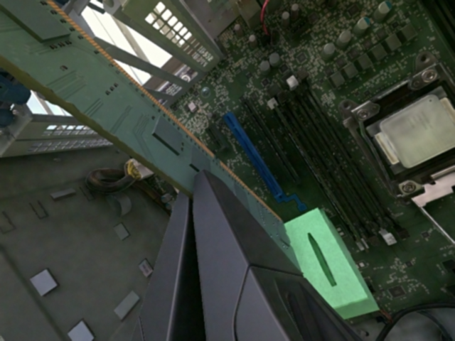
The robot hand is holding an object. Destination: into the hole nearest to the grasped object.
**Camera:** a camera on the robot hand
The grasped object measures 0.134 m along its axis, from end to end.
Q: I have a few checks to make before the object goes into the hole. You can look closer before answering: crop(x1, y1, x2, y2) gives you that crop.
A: crop(130, 60, 390, 320)
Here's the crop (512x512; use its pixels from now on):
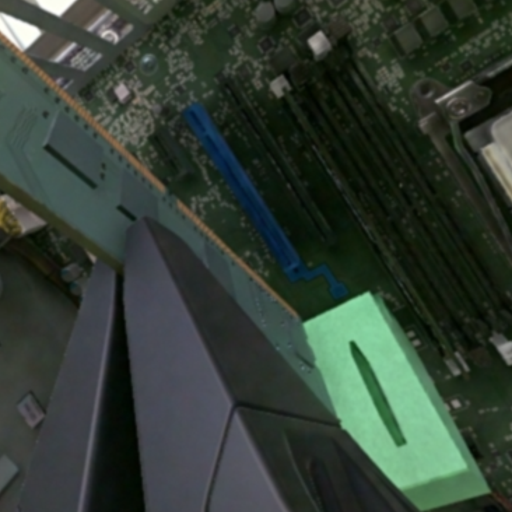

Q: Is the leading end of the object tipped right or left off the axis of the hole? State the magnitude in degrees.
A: Right, 1 degree

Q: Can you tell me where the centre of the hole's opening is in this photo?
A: (374, 388)

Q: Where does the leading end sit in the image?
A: (316, 364)

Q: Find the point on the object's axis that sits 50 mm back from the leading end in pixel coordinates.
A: (209, 272)

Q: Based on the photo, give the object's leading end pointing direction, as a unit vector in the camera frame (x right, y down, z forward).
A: [0.61, 0.57, 0.55]

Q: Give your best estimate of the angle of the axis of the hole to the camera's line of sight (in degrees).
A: 23 degrees

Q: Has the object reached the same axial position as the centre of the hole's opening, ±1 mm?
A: No

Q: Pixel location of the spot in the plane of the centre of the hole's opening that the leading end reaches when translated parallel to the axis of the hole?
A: (350, 393)
